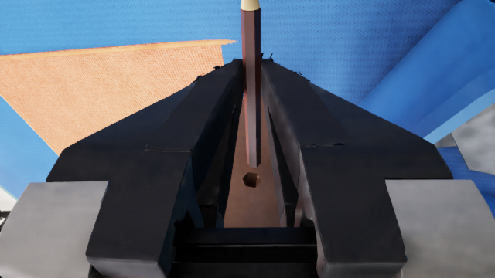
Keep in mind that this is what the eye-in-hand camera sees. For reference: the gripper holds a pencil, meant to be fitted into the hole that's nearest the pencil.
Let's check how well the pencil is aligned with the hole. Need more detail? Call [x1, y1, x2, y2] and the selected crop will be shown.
[180, 100, 280, 200]
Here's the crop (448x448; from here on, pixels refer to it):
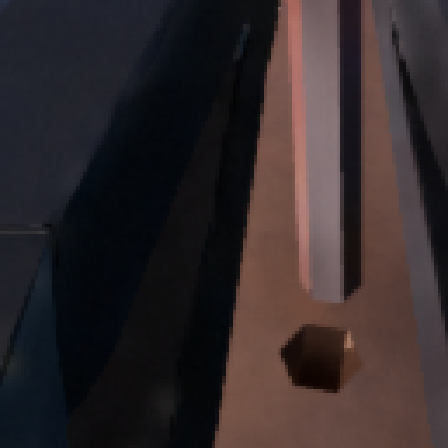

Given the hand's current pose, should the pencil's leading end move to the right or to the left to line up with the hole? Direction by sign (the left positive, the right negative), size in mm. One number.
0.1

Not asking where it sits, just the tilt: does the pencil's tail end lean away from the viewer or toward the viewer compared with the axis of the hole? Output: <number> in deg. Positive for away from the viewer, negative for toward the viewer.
6

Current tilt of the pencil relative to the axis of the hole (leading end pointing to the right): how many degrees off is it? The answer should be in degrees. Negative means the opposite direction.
5

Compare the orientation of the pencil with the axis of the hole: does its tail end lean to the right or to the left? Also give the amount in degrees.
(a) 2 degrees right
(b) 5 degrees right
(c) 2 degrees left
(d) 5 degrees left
d

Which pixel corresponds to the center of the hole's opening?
[320, 357]

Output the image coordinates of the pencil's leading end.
[330, 284]

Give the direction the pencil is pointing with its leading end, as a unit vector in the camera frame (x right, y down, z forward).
[0.02, 0.74, 0.67]

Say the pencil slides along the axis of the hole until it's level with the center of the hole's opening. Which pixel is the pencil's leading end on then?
[321, 356]

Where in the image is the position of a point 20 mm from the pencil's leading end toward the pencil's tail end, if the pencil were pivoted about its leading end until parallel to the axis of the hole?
[345, 166]

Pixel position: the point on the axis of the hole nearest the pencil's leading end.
[329, 285]
